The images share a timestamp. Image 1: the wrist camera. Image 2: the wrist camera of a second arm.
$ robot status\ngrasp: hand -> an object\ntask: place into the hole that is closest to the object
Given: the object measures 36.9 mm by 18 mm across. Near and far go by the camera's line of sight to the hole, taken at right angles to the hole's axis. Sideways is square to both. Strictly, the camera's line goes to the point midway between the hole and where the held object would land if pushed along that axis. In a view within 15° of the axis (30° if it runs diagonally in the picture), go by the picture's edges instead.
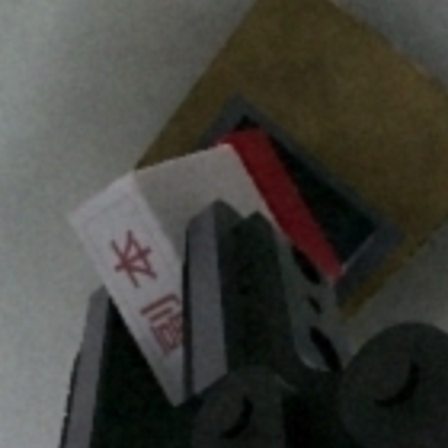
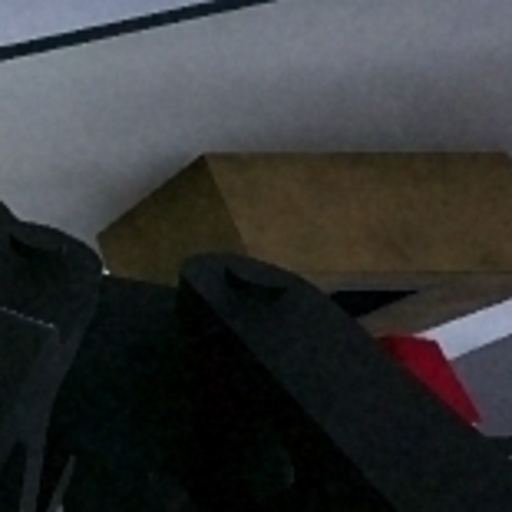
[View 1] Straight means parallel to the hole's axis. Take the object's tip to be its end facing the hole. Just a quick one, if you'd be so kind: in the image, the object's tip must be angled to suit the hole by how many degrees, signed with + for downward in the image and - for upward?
-2°
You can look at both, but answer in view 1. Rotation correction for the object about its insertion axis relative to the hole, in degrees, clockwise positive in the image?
-19
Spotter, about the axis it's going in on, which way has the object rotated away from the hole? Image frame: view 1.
Clockwise
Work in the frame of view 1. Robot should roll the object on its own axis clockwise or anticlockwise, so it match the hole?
anticlockwise
